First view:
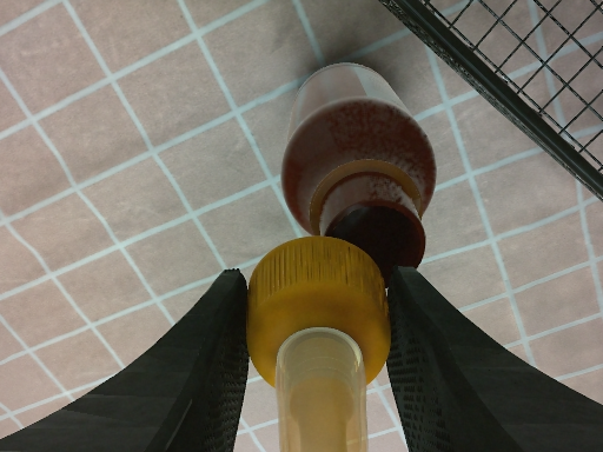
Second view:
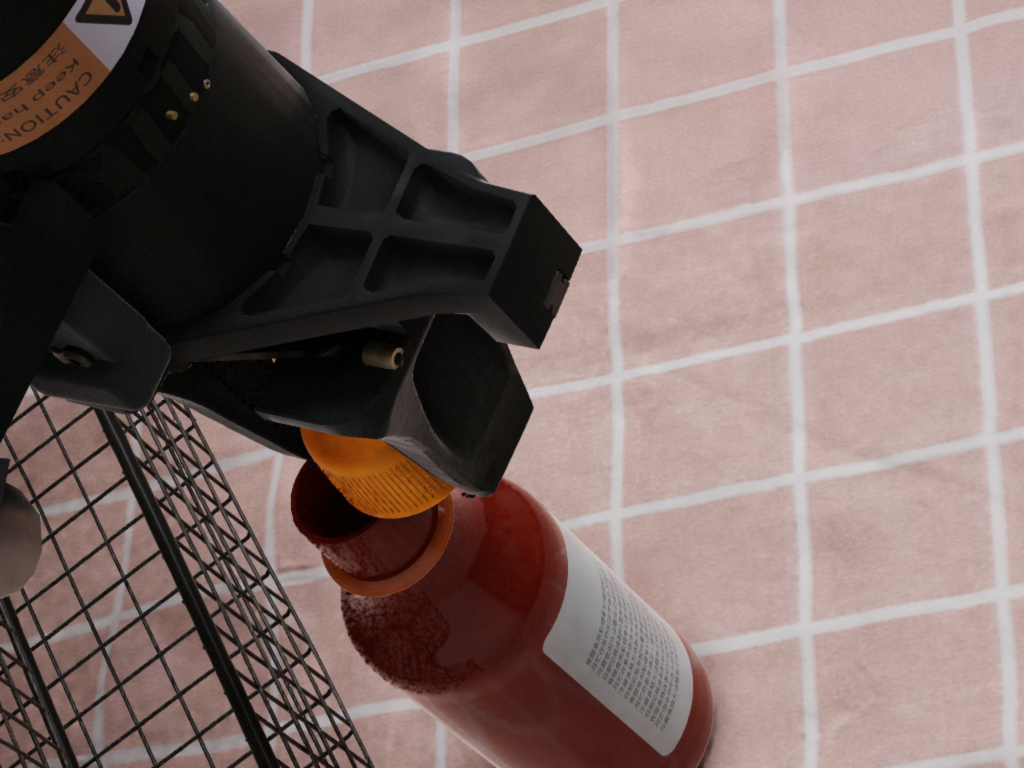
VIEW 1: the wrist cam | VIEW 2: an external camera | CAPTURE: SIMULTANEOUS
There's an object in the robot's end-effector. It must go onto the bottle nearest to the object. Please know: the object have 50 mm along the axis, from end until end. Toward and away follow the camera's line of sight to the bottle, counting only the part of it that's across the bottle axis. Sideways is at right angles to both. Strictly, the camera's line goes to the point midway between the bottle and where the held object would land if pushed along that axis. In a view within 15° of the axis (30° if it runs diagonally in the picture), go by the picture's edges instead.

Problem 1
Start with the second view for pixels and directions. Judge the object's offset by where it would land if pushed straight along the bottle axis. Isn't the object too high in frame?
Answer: Yes
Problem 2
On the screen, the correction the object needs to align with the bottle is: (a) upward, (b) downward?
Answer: (b) downward
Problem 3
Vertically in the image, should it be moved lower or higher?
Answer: Lower
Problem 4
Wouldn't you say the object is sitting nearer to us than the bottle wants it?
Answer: Yes
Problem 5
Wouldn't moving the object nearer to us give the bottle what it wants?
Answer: No
